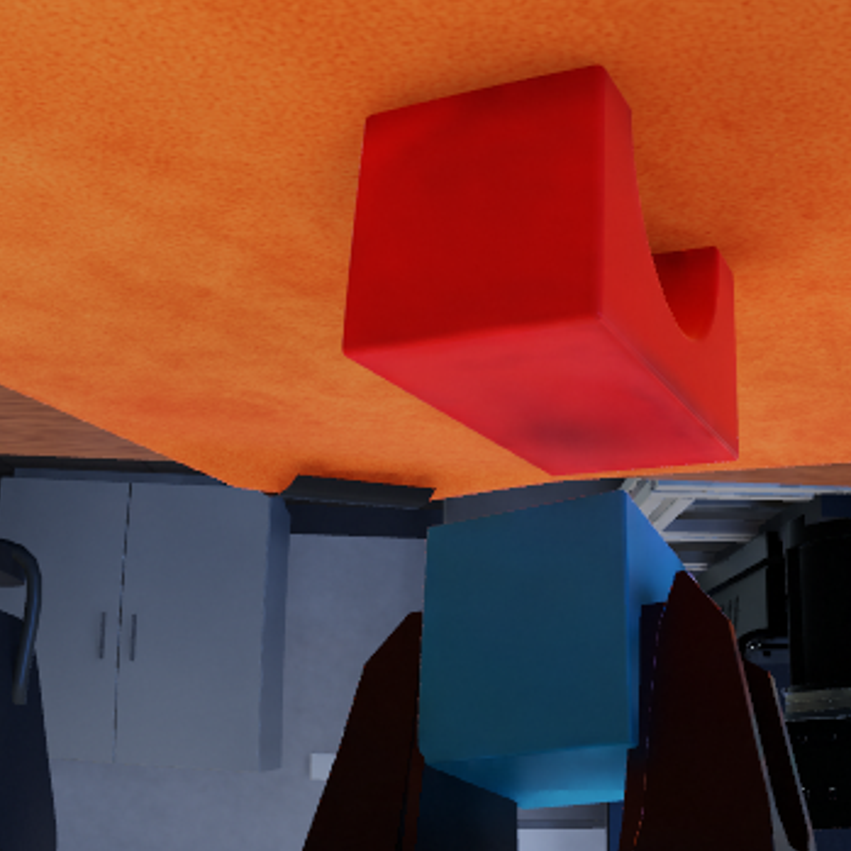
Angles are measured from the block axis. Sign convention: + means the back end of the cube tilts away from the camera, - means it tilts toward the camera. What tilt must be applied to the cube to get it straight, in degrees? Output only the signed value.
+14
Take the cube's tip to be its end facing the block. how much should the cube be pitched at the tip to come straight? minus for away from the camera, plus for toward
+14°
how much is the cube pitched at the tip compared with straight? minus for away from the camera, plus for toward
-14°
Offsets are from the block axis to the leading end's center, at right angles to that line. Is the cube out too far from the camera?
Yes
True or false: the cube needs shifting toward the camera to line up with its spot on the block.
True
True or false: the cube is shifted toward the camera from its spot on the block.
False
